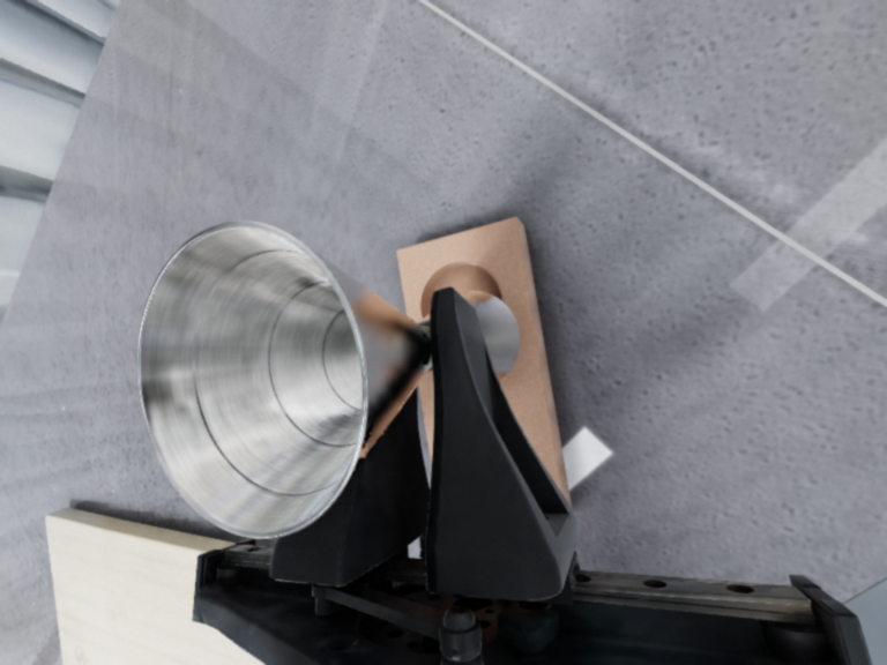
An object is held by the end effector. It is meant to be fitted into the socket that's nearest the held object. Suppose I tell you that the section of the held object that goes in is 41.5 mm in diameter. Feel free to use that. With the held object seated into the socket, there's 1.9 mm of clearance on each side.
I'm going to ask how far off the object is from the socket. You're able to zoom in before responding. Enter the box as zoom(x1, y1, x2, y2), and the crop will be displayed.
zoom(170, 70, 650, 550)
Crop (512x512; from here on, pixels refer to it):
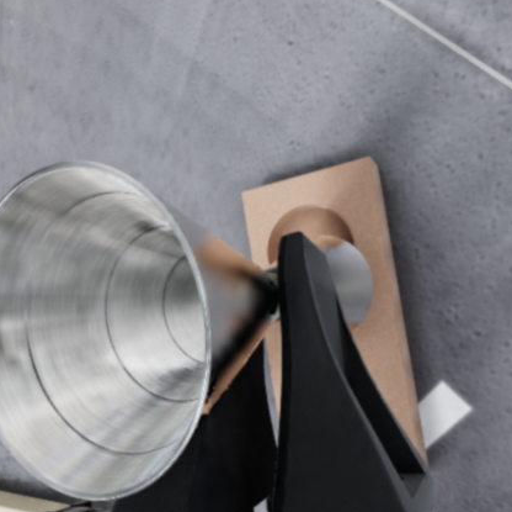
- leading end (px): (321, 287)
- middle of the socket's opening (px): (309, 251)
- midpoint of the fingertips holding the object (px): (266, 248)
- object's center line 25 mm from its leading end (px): (298, 291)
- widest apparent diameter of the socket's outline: 93 px
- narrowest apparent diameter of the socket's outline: 86 px
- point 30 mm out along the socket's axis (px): (284, 250)
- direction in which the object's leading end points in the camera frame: [0.38, -0.04, 0.92]
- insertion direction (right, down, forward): [0.38, -0.05, 0.92]
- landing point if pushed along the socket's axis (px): (343, 282)

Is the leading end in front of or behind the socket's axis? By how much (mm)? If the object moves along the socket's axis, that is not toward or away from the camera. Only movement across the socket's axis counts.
16.3 mm in front

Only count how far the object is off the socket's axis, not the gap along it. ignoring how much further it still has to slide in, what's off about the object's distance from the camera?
it's too close

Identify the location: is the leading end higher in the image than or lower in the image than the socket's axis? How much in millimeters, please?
16.2 mm lower

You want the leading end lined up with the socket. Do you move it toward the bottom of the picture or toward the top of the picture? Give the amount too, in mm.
16.2 mm up

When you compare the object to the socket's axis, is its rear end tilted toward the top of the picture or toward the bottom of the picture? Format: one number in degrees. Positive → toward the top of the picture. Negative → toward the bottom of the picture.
+1
